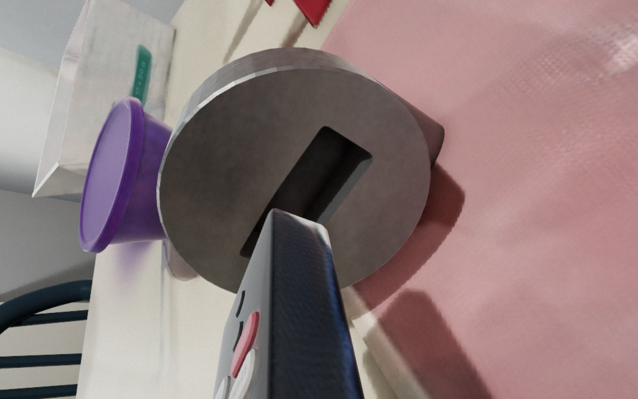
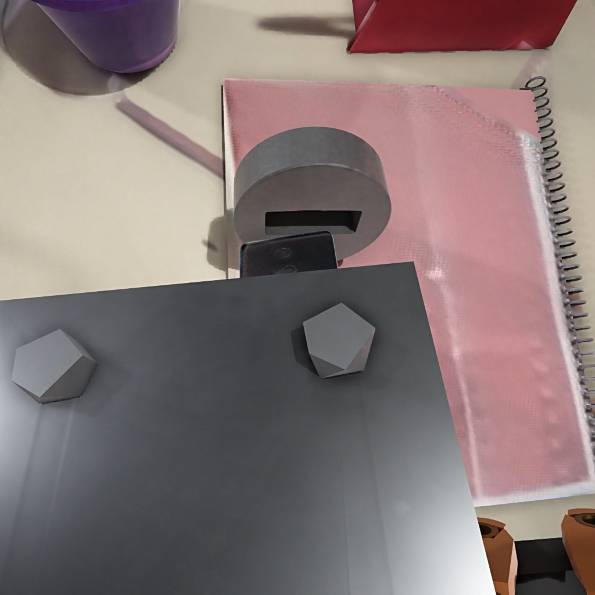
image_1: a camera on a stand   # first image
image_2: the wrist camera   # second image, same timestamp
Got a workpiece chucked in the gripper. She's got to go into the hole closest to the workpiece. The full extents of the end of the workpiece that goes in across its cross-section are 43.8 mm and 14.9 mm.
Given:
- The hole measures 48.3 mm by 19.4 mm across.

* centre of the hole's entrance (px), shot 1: (303, 207)
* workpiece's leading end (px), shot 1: (271, 276)
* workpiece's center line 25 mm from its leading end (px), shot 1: (270, 359)
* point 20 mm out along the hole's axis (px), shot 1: (315, 251)
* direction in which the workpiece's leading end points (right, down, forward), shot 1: [-0.10, -0.49, 0.87]
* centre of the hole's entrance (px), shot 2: (312, 222)
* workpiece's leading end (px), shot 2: (287, 245)
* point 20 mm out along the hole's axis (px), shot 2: (315, 255)
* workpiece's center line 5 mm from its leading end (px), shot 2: (287, 253)
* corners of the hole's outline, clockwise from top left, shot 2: (264, 210), (363, 209), (356, 233), (265, 235)
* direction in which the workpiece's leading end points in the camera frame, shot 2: [-0.07, -0.81, 0.58]
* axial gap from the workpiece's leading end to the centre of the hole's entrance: 16.9 mm
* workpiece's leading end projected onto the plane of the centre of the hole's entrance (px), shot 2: (285, 217)
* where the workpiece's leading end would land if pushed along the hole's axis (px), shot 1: (267, 236)
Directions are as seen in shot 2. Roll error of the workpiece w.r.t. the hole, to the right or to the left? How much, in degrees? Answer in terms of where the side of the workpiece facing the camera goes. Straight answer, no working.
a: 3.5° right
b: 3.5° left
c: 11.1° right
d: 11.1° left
d
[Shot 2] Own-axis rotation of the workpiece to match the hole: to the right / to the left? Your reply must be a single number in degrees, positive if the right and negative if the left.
11.1
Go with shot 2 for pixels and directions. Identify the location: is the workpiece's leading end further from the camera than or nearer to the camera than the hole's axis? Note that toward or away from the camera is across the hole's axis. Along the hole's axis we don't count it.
nearer
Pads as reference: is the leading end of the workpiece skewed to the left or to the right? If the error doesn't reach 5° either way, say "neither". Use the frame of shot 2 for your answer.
neither
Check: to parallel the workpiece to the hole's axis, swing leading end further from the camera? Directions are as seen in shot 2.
no
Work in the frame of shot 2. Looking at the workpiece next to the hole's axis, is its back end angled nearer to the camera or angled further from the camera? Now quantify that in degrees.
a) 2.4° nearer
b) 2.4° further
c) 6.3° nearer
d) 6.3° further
c
